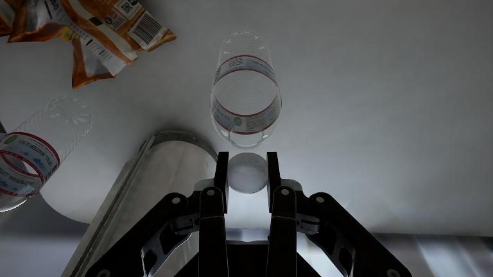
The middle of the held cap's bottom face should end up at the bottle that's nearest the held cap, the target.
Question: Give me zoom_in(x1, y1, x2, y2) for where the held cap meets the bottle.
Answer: zoom_in(190, 110, 290, 210)
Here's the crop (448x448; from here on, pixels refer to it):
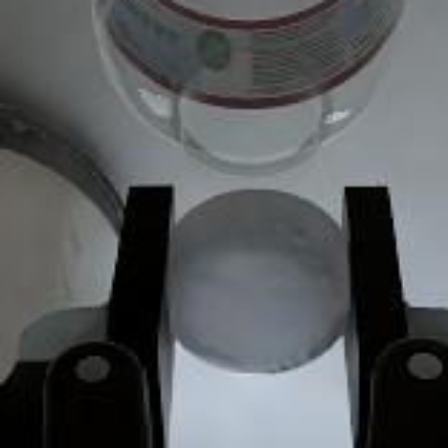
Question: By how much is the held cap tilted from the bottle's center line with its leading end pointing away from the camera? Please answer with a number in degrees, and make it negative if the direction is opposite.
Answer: 0.3
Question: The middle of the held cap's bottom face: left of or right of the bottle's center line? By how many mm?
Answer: right, 2 mm
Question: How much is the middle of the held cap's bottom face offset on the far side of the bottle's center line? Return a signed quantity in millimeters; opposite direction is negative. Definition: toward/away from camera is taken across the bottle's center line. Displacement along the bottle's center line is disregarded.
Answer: 7
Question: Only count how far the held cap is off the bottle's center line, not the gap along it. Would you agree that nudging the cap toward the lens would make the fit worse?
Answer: No
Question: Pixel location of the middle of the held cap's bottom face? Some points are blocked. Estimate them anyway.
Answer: [257, 260]
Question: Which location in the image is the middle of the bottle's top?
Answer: [249, 146]
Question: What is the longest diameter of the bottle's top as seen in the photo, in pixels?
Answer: 139 px
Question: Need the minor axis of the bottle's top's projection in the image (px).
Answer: 111 px
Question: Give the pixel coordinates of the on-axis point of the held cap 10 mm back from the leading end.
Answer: [256, 305]
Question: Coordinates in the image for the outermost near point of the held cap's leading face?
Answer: [259, 186]
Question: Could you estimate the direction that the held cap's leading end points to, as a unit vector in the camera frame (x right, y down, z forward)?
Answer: [0.01, -0.57, 0.82]
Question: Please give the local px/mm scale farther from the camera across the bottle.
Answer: 5.0
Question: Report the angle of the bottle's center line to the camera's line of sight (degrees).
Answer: 35.8°
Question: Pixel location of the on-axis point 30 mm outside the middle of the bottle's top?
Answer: [246, 269]
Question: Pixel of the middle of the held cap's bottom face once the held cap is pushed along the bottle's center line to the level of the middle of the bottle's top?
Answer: [258, 180]
